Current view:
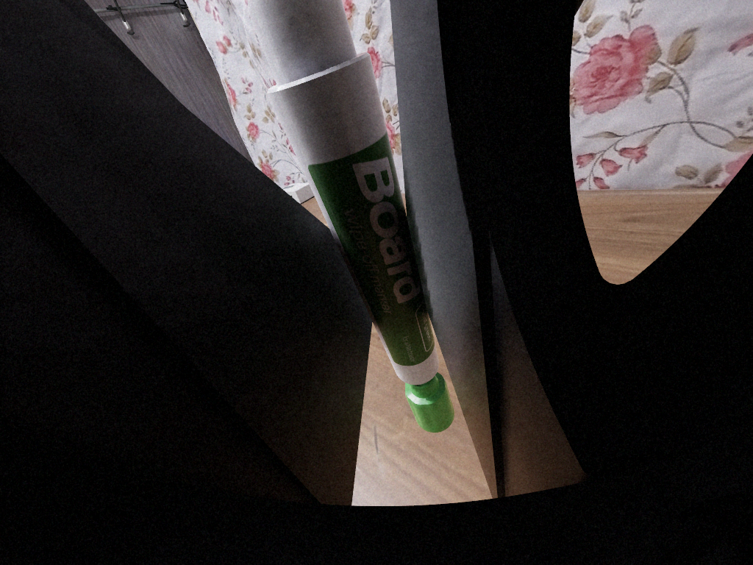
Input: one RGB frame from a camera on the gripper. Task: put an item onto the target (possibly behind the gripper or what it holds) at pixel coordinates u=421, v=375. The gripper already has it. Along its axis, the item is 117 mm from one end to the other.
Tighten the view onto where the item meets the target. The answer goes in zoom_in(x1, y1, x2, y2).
zoom_in(340, 270, 480, 410)
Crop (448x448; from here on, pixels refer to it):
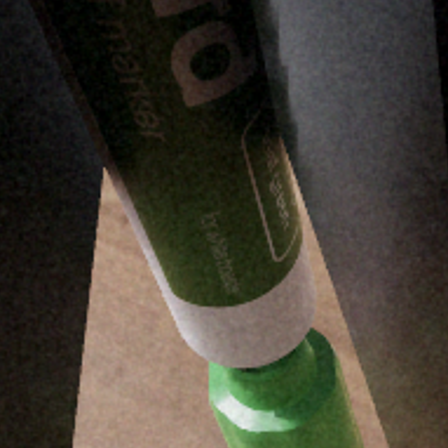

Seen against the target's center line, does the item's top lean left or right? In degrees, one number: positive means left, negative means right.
-1

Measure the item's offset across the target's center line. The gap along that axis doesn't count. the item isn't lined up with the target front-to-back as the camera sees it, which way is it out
back, away from the camera

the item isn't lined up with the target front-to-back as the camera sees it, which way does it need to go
forward, toward the camera

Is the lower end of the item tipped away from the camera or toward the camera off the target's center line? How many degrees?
Away, 8°

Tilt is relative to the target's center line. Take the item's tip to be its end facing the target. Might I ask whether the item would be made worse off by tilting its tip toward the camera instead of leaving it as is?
No
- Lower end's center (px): (245, 301)
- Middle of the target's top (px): (259, 338)
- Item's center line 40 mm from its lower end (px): (167, 72)
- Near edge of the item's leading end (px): (268, 366)
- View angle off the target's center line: 37°
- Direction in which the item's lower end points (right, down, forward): [0.27, 0.71, 0.65]
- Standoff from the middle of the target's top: 4.6 mm
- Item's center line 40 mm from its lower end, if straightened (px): (151, 39)
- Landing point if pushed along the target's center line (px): (253, 325)
